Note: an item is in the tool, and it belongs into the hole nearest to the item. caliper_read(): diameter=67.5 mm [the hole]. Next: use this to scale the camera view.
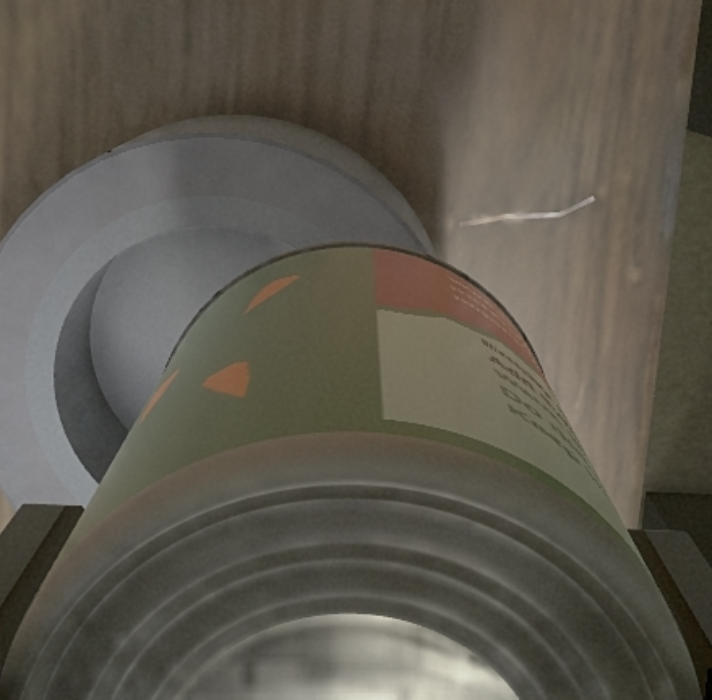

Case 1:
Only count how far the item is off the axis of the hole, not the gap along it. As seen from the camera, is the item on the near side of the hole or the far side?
near

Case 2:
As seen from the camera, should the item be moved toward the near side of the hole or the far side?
far

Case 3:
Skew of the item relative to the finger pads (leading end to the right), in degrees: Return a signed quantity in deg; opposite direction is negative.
0

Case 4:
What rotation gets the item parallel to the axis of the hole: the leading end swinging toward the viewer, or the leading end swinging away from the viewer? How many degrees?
0°
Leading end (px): [353, 436]
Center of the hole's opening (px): [215, 385]
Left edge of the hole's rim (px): [55, 352]
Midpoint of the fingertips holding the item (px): [351, 594]
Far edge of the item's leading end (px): [312, 613]
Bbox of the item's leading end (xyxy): [156, 241, 551, 616]
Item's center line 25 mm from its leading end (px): [352, 490]
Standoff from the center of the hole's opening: 52.9 mm
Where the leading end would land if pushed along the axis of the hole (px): [354, 354]
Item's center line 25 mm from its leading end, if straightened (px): [353, 491]
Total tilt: 0°
